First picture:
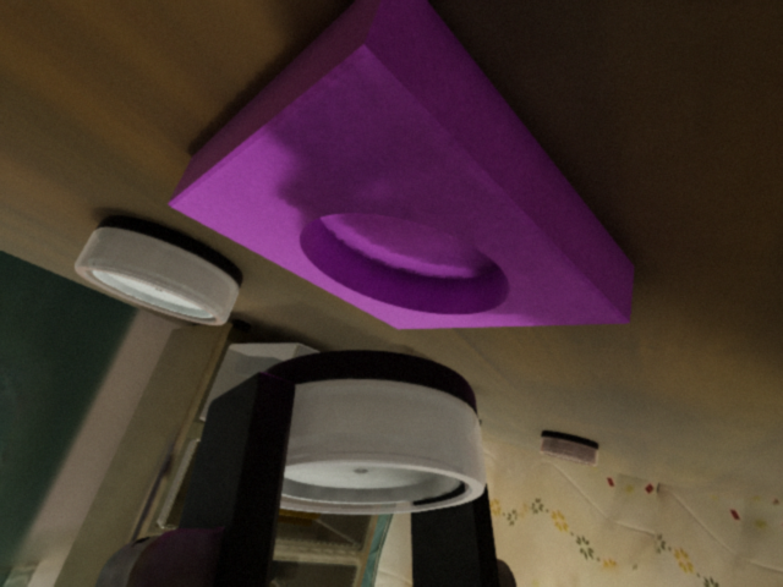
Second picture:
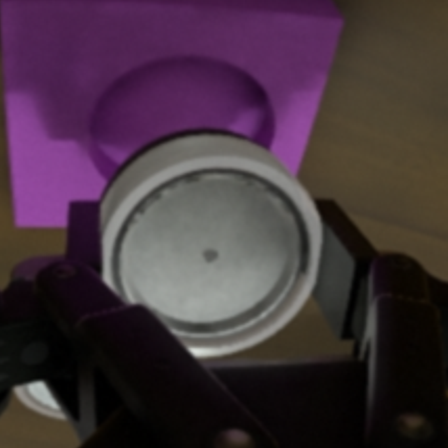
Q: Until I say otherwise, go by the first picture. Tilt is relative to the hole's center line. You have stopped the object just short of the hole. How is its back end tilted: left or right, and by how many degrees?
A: Right, 13°
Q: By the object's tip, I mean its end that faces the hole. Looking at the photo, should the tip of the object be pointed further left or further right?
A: It should be pointed further right.
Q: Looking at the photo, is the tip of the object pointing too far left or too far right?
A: It's pointing too far left.
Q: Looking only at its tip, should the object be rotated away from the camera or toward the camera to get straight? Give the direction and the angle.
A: Toward the camera, 17°
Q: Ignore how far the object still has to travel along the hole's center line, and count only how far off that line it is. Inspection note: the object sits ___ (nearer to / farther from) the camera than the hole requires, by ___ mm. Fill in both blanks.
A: Farther from, 3 mm
